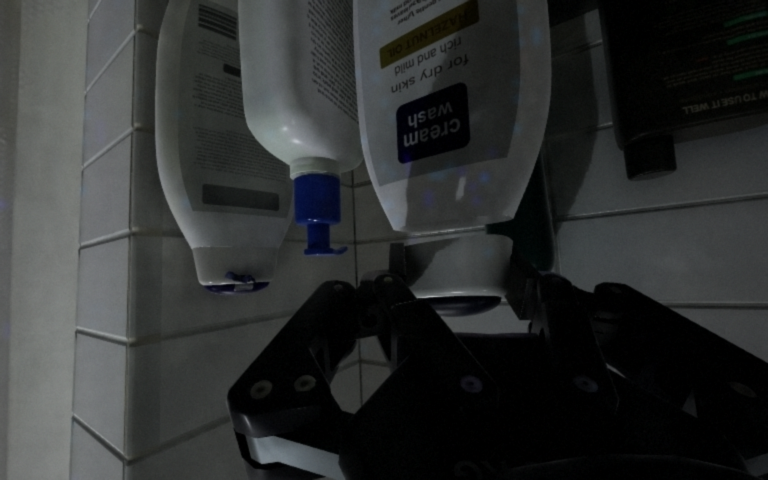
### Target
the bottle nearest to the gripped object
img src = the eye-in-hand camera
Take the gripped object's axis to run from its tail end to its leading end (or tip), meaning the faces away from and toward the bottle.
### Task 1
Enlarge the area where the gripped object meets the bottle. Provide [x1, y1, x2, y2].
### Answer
[330, 110, 590, 370]
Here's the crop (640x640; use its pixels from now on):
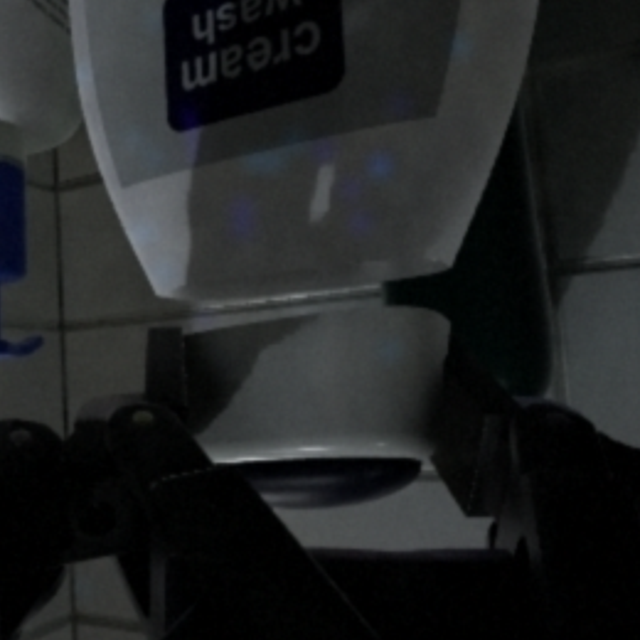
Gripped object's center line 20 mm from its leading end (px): (300, 434)
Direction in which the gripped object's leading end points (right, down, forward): [0.01, -0.97, 0.26]
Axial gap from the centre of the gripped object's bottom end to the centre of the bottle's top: 11.2 mm
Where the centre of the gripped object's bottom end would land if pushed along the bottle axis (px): (292, 284)

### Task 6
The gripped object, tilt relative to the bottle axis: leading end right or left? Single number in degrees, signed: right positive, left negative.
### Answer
+1

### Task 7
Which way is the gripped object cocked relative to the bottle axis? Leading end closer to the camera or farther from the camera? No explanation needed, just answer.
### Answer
Farther

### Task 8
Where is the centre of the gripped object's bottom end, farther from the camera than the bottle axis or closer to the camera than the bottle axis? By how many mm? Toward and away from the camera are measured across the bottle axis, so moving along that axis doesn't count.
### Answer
Unclear from this view: probably between 9.0 mm closer and 8.0 mm farther. A closer look or another angle would help.
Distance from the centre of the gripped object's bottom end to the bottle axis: 2.4 mm
